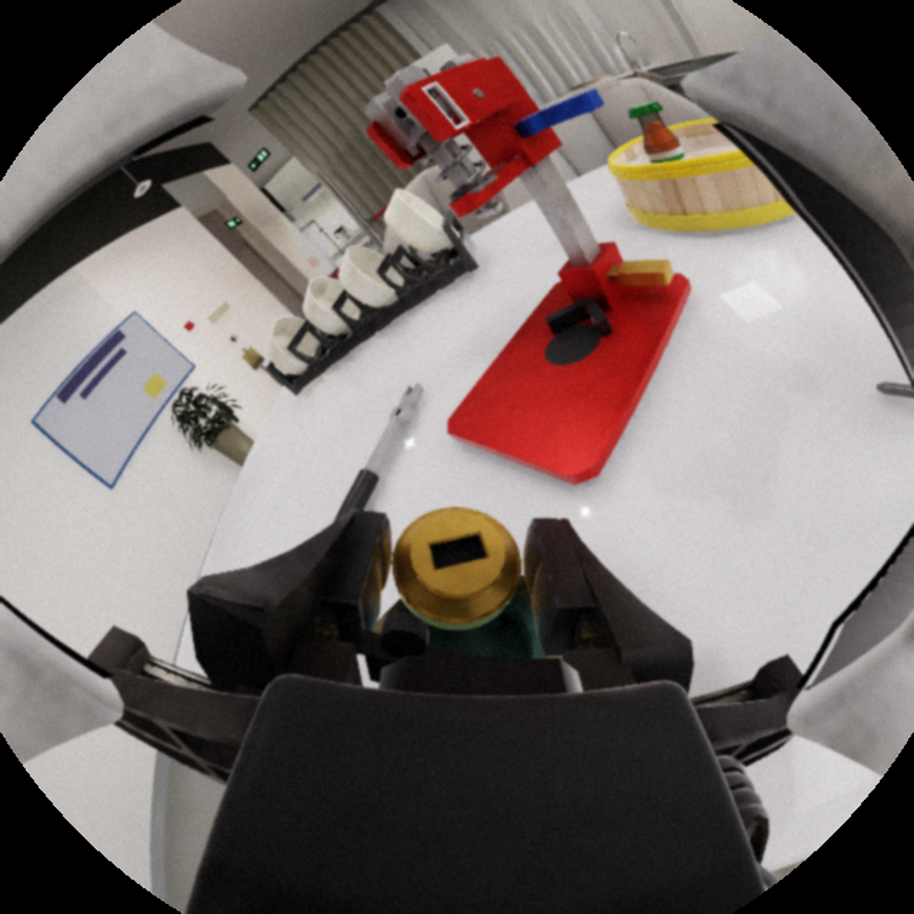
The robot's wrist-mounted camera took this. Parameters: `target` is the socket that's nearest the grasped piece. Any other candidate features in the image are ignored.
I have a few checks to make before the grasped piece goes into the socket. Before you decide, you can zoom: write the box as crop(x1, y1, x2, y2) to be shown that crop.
crop(240, 430, 660, 850)
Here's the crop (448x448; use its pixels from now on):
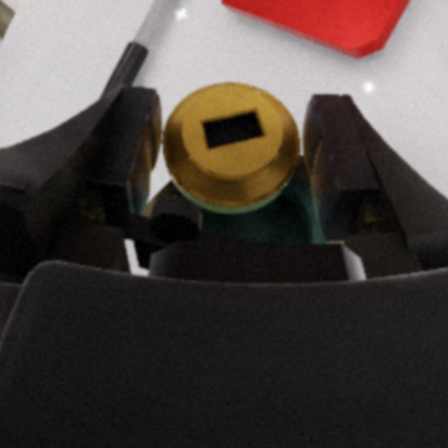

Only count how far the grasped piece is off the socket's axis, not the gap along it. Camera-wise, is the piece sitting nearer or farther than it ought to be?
farther

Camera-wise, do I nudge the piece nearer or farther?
nearer

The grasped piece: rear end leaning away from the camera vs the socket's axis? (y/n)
no

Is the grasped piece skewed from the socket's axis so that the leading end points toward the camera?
no

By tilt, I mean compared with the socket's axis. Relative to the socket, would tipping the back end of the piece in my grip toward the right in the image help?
No

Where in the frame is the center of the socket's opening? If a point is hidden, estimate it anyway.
[240, 234]

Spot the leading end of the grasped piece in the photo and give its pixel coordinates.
[230, 151]

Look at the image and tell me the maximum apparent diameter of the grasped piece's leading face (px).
130

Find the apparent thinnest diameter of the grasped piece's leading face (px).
117

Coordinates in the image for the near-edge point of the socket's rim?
[250, 302]

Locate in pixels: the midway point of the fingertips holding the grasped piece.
[232, 117]

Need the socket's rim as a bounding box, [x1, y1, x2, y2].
[170, 171, 312, 302]

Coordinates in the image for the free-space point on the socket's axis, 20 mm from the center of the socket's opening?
[237, 214]

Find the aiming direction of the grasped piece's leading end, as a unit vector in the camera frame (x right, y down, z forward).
[-0.04, 0.65, 0.76]

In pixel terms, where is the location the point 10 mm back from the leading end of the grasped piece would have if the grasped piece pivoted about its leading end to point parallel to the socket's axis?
[228, 136]

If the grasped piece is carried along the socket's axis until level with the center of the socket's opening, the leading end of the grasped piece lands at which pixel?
[231, 160]
